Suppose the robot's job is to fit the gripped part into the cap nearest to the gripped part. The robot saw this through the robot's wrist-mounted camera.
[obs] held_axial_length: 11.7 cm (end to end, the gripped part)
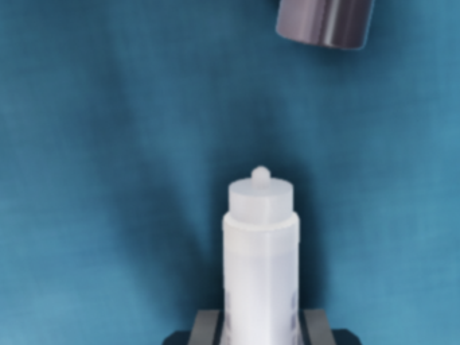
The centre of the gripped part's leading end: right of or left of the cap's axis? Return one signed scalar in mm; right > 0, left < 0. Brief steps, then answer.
Leading end at (260, 166), cap at (319, 39)
Gap along the axis ≈ 28.6 mm
Pushed straight in, it lands at (282, 33)
Its miss has a component of 37.6 px left
Scale that way ≈ 5.04 px/mm
Offset = 37.6 / 5.04 = 7.5 mm
Final answer: -7.5
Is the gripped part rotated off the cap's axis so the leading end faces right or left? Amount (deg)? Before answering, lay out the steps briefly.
Leading end at (260, 166)
30 mm back along its center line: (261, 293)
If it were straight, that would be at (241, 286)
The difference has a component of 21.1 px right
At about 4.33 px/mm, that's 21.1 / 4.33 = 4.9 mm
Its rear end leans asin(4.9 / 30) = 9° that way, so its leading end points left
Final answer: Left, 9 deg
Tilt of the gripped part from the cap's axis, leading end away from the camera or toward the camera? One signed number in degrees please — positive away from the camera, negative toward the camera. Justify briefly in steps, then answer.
Leading end at (260, 166)
30 mm back along its center line: (261, 293)
If it were straight, that would be at (241, 286)
The difference has a component of 4.6 px toward the camera
At about 2.28 px/mm, that's 4.6 / 2.28 = 2.0 mm
Its rear end leans asin(2.0 / 30) = 4° that way, so its leading end points away from the camera
Final answer: 4
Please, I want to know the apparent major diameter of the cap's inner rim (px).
76 px
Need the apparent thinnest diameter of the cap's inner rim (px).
12 px
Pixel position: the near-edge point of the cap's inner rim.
(319, 45)
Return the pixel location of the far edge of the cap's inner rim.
(319, 34)
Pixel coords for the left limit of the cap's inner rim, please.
(281, 32)
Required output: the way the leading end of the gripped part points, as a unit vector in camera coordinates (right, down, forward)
[0.00, -0.95, -0.30]
